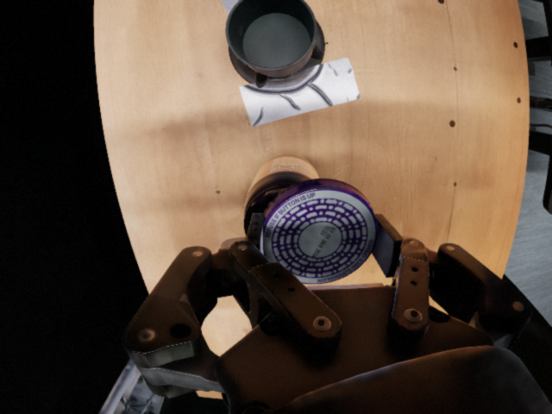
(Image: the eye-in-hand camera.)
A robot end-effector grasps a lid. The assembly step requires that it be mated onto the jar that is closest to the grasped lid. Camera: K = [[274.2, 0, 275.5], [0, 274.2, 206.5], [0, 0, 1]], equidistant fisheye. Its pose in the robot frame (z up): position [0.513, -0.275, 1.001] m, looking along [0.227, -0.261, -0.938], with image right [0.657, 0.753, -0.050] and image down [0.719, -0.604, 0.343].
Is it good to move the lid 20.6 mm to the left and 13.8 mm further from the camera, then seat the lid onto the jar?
No. Tilt the lid's rear end 2 deg to the left and 9 deg nearer to the camera, pivoting on its leading end. Then make that move, and push it straight on.
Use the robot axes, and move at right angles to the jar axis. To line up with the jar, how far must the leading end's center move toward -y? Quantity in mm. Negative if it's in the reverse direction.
+24.8
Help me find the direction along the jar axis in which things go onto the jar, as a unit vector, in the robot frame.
[0.00, 0.00, -1.00]
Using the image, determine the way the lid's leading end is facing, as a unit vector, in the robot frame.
[-0.15, 0.06, -0.99]
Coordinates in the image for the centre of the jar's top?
(285, 231)
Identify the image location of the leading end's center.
(318, 232)
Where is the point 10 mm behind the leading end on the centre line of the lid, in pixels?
(320, 242)
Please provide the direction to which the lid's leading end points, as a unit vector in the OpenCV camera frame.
[-0.01, -0.48, 0.88]
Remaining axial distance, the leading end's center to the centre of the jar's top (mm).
34.8 mm
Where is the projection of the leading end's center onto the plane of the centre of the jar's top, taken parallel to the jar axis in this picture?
(313, 210)
